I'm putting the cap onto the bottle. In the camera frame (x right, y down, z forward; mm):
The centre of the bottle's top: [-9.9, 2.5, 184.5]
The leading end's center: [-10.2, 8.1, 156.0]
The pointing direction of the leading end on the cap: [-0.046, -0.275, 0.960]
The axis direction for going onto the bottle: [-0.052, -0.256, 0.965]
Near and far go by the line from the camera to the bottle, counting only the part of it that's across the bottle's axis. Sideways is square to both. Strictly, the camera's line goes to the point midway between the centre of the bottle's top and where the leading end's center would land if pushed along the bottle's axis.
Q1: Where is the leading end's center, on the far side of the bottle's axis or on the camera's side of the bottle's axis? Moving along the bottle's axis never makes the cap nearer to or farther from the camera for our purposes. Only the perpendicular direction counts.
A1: Camera's side

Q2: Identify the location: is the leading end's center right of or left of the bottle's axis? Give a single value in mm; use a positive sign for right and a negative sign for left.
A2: -2

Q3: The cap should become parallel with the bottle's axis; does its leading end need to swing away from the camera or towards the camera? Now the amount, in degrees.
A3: Away, 1 degree
